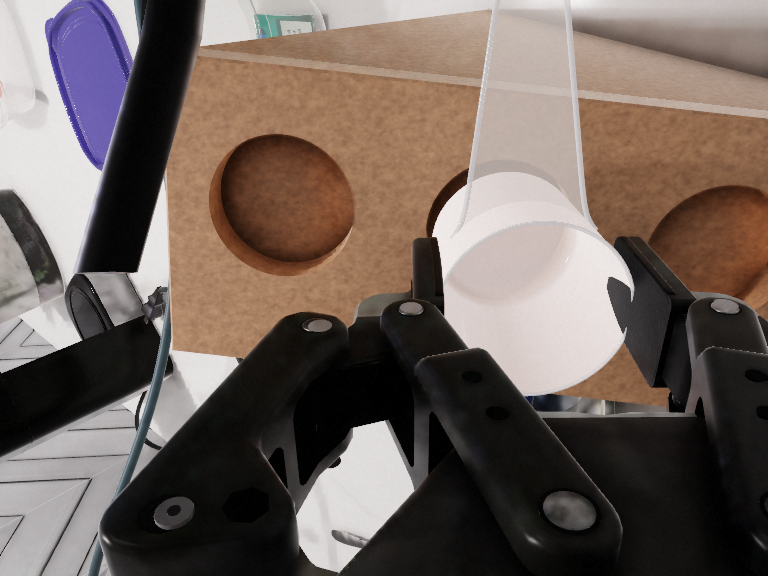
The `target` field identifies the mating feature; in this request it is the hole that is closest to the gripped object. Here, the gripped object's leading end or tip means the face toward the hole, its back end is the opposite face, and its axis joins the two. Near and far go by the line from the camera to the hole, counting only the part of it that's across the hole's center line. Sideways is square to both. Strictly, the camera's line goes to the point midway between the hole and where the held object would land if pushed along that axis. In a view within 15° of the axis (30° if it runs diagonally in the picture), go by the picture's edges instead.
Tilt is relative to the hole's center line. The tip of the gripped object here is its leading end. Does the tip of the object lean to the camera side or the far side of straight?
It leans to the camera side, by 4°.
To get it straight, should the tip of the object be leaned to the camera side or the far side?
Lean it 4° to the far side.
